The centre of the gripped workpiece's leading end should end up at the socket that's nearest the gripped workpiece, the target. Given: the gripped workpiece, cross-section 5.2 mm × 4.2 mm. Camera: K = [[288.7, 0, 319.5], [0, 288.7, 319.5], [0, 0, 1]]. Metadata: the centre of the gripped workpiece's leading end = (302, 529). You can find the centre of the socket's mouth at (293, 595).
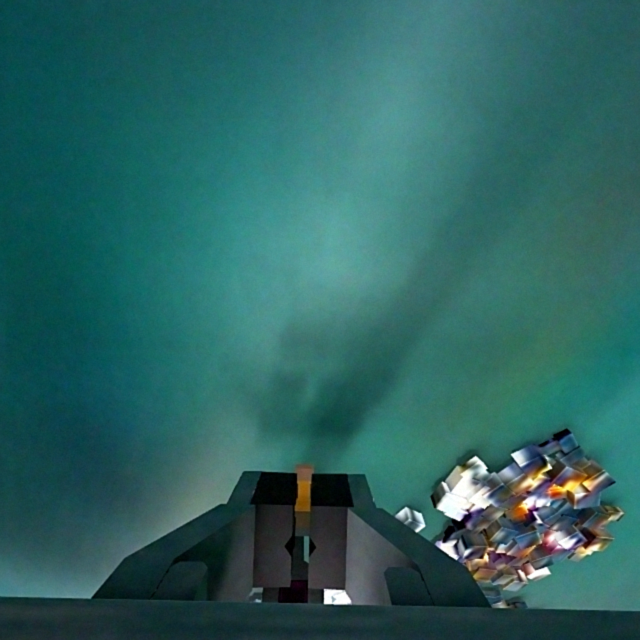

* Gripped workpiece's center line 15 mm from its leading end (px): (304, 476)
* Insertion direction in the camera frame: [-0.06, 0.90, 0.43]
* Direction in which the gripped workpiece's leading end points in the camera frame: [-0.03, 1.00, 0.06]
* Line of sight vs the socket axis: 21°
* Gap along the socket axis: 12.1 mm
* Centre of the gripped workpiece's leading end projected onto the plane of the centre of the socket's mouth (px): (301, 554)
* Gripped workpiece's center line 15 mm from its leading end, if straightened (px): (305, 494)
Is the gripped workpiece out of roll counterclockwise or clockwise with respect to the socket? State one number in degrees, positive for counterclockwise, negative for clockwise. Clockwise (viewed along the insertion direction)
-2
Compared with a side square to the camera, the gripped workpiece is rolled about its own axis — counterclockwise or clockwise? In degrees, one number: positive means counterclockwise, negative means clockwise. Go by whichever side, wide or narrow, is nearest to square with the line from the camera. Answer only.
-2
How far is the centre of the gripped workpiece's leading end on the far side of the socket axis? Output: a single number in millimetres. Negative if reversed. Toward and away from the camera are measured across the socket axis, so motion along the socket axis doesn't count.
9.1
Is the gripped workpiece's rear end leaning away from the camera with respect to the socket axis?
Yes
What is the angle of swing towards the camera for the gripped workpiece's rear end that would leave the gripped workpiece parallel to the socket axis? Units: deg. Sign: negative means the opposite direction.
22
